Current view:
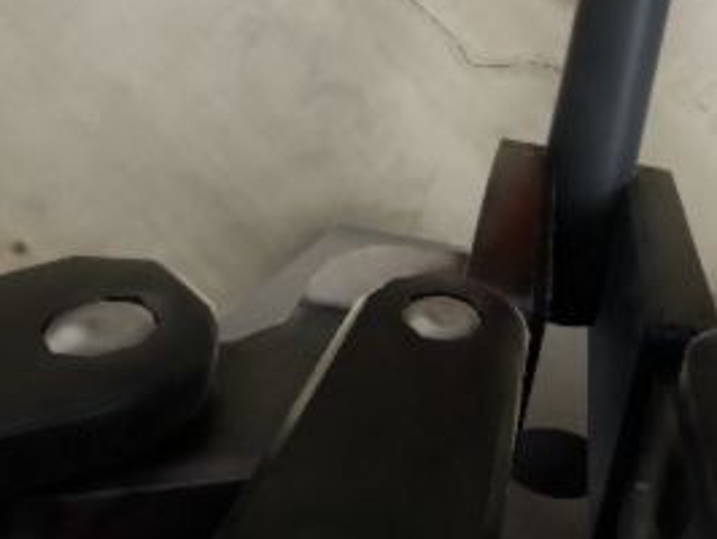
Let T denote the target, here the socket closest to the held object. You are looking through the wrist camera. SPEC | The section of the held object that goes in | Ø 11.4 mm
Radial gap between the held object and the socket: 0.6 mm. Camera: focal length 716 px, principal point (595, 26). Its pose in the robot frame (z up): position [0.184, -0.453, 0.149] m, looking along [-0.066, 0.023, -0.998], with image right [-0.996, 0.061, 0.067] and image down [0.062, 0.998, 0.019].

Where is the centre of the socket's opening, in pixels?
(555, 460)
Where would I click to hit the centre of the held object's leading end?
(558, 307)
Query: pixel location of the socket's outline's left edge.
(501, 448)
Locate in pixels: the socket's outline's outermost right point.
(610, 472)
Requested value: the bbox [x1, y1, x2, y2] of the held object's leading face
[512, 287, 604, 329]
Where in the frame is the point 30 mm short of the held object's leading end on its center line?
(610, 65)
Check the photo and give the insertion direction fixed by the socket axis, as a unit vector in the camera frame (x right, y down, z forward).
[-0.19, 0.98, 0.01]
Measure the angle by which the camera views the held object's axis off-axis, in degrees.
69°
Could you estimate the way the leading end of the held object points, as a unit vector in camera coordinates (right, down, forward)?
[-0.21, 0.98, 0.00]
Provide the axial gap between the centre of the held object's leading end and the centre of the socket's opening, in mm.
15.3 mm
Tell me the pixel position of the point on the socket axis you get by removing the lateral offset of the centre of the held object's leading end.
(580, 329)
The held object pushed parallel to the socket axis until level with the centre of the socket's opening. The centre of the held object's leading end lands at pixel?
(535, 430)
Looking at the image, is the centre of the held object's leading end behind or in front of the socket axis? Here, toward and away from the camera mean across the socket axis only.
Behind
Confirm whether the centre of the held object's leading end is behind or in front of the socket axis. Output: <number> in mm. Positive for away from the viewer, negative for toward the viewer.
5.1
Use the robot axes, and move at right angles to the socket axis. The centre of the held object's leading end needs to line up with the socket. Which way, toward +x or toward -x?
-x
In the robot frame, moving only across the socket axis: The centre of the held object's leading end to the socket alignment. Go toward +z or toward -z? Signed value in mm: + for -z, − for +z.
-5.4
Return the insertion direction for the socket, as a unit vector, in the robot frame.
[0.25, 0.97, 0.00]
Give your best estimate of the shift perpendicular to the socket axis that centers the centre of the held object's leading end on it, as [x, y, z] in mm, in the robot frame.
[-2.3, 0.6, 5.4]
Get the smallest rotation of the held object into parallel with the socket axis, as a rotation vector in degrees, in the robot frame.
[0, 0, 1]
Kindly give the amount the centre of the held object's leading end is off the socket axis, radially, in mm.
5.9 mm
